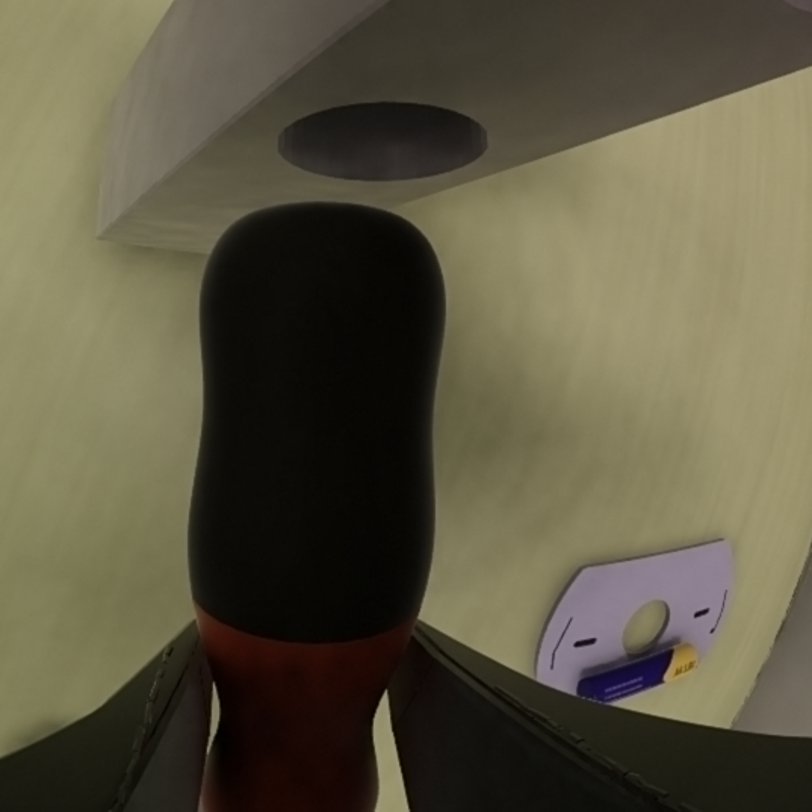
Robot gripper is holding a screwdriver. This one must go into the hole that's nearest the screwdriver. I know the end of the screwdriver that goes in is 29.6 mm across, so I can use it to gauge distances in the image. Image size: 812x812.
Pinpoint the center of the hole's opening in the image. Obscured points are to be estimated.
[382, 148]

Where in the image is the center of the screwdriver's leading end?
[325, 212]

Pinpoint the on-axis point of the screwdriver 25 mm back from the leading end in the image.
[318, 416]

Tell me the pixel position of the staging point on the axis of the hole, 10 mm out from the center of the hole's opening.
[384, 216]

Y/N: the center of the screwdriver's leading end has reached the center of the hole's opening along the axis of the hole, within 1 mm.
no

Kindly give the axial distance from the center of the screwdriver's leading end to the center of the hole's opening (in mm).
11.4

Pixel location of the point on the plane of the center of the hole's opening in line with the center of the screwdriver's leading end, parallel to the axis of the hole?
[325, 128]

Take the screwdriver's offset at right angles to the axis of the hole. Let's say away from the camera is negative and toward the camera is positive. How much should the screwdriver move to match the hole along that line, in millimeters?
-7.6 mm

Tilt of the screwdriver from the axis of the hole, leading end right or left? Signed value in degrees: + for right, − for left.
1

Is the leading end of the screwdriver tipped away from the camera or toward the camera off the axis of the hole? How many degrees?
1° toward
